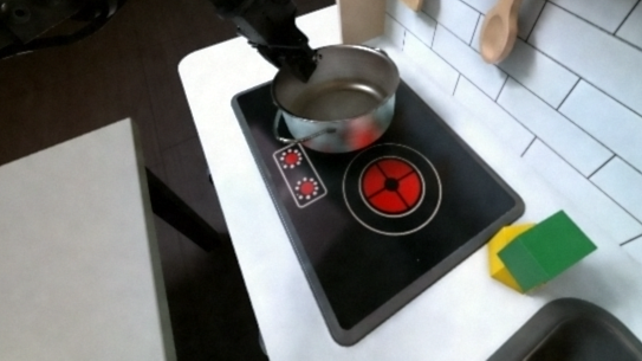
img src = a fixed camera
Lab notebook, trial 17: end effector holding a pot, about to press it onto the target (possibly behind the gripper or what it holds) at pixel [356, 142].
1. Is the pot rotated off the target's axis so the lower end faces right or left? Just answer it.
right
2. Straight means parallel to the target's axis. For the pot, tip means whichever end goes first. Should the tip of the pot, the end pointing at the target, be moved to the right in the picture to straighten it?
No
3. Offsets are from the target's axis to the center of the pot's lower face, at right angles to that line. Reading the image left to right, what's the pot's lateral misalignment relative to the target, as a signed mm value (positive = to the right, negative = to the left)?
-14.2 mm
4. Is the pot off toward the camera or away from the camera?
away from the camera
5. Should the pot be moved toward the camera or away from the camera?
toward the camera
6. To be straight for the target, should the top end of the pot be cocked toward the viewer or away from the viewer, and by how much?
Toward the viewer, 7.8°
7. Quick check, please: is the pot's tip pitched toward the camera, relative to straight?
Yes
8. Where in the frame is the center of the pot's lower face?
(341, 116)
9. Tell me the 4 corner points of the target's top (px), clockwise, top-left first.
(234, 96), (363, 46), (519, 203), (343, 334)
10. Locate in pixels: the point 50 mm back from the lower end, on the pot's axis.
(335, 78)
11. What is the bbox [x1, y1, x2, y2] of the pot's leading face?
[295, 88, 387, 152]
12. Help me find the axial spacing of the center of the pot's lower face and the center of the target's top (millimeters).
11.4 mm
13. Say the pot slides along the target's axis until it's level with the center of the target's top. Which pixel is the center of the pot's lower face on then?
(341, 123)
